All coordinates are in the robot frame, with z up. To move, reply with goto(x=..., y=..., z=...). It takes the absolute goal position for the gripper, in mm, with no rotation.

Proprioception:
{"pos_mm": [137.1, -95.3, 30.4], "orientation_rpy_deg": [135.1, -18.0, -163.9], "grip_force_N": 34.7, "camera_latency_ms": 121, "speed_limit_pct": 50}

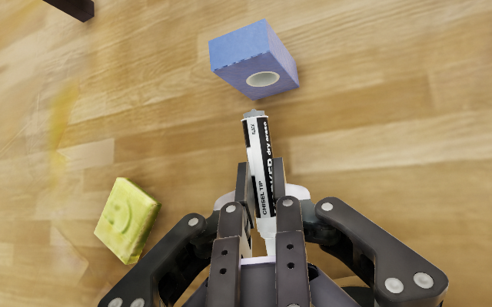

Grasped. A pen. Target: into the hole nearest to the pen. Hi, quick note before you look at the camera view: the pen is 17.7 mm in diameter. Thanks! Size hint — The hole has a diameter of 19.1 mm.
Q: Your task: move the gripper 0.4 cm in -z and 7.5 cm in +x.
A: goto(x=212.1, y=-95.3, z=26.4)
